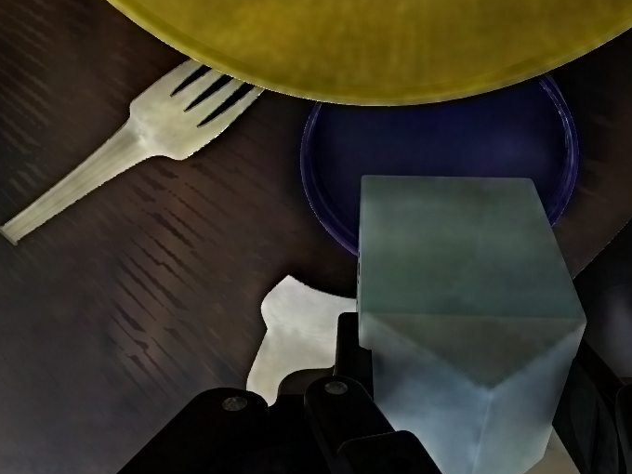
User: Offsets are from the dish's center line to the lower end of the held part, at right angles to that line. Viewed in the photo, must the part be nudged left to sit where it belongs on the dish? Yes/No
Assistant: Yes
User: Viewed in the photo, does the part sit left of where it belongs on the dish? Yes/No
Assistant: No
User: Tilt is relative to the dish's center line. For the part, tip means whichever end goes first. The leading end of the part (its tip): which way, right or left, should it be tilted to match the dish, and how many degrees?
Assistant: Right, 6°
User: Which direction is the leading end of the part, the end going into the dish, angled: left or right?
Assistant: left
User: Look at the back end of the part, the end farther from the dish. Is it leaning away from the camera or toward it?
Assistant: Away
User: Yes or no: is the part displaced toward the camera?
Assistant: No
